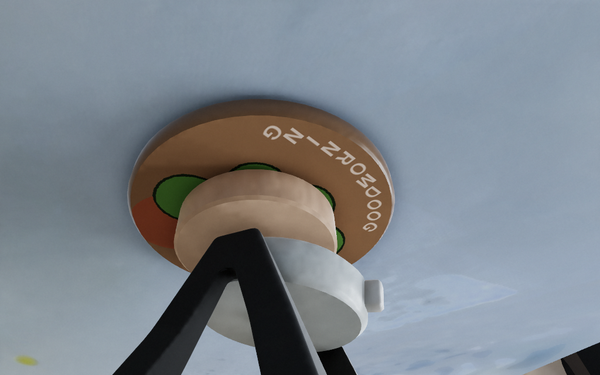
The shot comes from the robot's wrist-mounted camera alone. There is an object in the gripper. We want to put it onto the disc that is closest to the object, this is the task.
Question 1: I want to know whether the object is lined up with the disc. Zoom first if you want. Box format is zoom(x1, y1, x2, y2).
zoom(150, 35, 490, 375)
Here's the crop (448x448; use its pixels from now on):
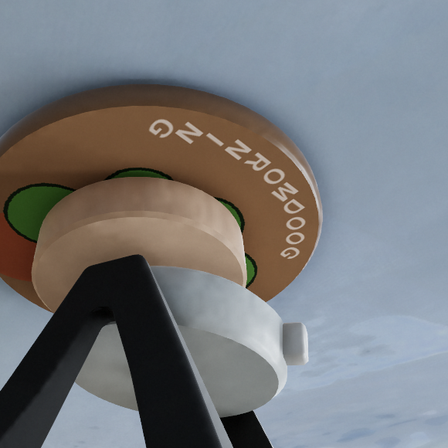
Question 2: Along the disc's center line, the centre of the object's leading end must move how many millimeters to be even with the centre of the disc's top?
8.7 mm
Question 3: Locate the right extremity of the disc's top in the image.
(247, 287)
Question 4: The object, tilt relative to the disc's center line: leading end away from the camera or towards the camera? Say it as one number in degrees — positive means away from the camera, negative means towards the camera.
-3
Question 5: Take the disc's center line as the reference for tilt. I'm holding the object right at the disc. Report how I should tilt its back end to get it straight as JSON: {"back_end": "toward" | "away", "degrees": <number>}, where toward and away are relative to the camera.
{"back_end": "toward", "degrees": 3}
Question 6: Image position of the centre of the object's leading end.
(176, 322)
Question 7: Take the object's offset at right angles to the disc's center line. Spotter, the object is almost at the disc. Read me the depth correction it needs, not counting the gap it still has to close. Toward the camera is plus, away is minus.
+3.6 mm
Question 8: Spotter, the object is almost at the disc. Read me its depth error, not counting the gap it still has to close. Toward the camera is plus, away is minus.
-3.6 mm
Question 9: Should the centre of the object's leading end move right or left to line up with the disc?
left
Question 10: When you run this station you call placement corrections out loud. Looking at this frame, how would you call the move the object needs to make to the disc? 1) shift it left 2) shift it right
1
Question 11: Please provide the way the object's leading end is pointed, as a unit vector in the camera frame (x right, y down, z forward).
[0.10, -0.74, 0.66]
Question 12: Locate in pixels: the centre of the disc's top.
(140, 286)
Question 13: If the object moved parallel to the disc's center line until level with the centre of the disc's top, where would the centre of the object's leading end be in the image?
(176, 294)
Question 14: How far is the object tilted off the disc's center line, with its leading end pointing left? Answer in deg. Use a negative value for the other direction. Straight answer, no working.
-8
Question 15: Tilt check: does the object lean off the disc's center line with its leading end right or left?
right
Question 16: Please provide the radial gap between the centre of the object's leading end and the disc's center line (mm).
10.2
